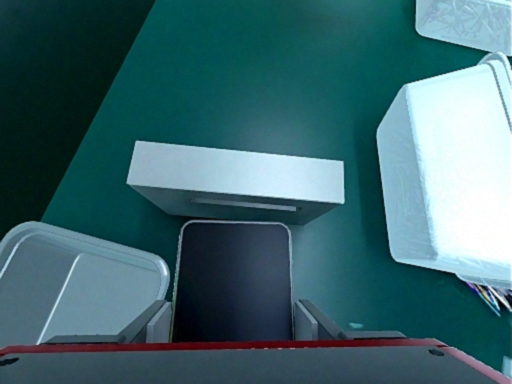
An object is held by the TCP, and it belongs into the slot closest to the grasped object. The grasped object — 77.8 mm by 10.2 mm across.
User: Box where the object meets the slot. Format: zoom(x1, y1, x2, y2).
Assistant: zoom(100, 160, 320, 380)
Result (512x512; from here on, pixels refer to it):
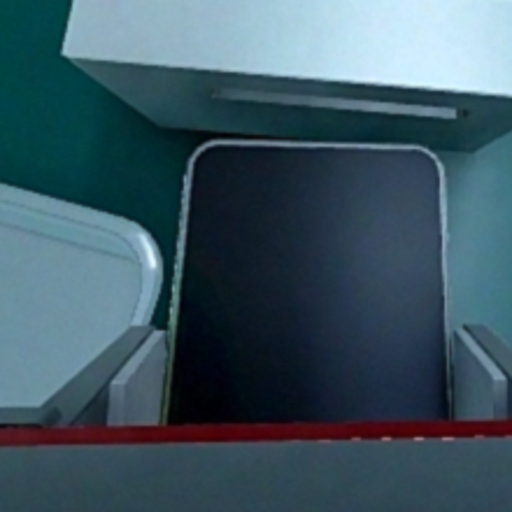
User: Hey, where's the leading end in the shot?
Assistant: (318, 142)
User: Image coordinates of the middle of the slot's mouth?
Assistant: (340, 103)
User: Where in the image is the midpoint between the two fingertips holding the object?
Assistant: (311, 380)
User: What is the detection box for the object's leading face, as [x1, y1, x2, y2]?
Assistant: [204, 136, 427, 148]
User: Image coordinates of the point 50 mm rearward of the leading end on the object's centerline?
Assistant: (313, 316)
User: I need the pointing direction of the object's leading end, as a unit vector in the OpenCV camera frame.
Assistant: [0.00, -0.94, 0.34]
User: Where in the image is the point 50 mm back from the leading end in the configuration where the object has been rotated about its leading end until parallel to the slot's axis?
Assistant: (302, 315)
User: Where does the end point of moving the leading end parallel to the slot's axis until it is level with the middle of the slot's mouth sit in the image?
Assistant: (321, 106)
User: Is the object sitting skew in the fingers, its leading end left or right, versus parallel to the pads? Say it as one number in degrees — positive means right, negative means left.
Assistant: 0
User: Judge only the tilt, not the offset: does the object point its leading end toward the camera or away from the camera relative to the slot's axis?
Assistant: away
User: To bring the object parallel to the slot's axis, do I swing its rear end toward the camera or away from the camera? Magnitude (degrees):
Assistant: away, 4°
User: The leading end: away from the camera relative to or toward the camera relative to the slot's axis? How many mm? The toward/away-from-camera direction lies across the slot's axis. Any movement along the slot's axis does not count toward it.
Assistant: Hard to tell from this view: probably between 2 mm toward and 11 mm away. I'd look again from closer, or from another side.
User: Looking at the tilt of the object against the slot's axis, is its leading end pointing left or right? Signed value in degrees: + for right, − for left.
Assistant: -4
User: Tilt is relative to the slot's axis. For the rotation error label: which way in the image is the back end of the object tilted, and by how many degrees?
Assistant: Right, 4°
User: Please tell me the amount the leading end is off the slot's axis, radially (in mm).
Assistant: 8 mm
